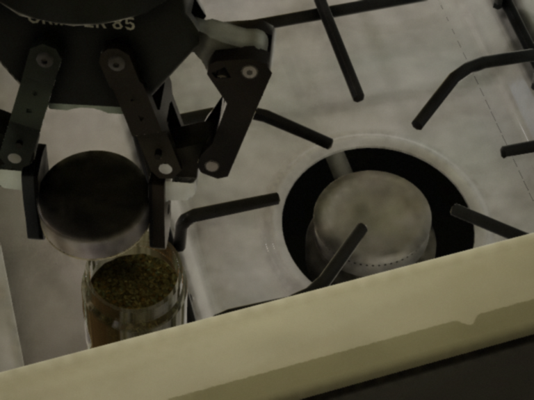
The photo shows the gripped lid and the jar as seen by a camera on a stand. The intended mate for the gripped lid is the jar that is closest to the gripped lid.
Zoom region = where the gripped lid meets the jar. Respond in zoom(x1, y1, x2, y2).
zoom(0, 100, 280, 380)
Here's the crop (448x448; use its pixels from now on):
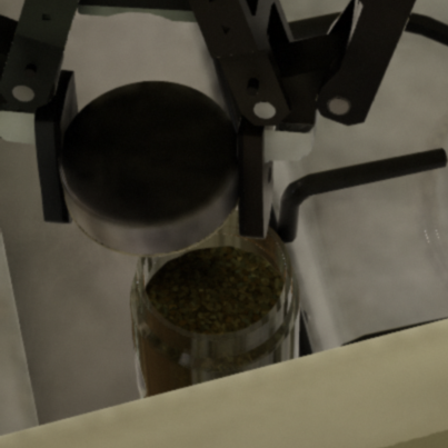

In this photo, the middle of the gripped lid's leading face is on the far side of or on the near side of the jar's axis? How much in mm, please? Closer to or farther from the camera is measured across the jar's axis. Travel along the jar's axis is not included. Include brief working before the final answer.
Leading end at [154, 181], jar at [214, 272]
Gap along the axis ≈ 21.1 mm
Pushed straight on, it lands at [158, 225]
Its miss has a component of 50.3 px to the far side
Scale that way ≈ 3.27 px/mm
Offset = 50.3 / 3.27 = 15.4 mm
Answer: 15.4 mm to the far side

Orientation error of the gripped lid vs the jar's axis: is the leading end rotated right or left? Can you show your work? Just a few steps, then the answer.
Leading end at [154, 181]
10 mm back along its center line: [149, 159]
If it were straight, that would be at [152, 159]
The difference has a component of 2.7 px left
At about 4.03 px/mm, that's 2.7 / 4.03 = 0.7 mm
Its rear end leans asin(0.7 / 10) = 4° that way, so its leading end points right
Answer: Right

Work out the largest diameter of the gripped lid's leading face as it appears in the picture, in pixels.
181

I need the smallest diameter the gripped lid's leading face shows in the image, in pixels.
148

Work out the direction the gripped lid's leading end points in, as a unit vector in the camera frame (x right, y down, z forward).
[0.01, 0.56, 0.83]

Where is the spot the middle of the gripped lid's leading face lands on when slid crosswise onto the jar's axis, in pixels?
[211, 228]
